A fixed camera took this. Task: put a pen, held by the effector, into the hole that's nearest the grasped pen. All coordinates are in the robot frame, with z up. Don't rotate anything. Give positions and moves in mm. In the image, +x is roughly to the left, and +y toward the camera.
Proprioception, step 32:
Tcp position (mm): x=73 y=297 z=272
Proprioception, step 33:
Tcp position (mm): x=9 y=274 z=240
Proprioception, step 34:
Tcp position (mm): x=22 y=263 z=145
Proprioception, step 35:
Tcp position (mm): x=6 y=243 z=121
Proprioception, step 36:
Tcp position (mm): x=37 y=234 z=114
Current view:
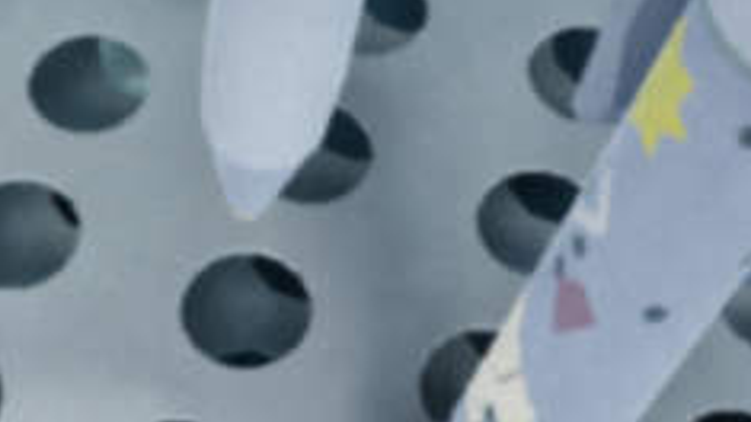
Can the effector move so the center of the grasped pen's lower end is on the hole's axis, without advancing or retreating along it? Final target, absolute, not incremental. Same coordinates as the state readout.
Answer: x=37 y=234 z=114
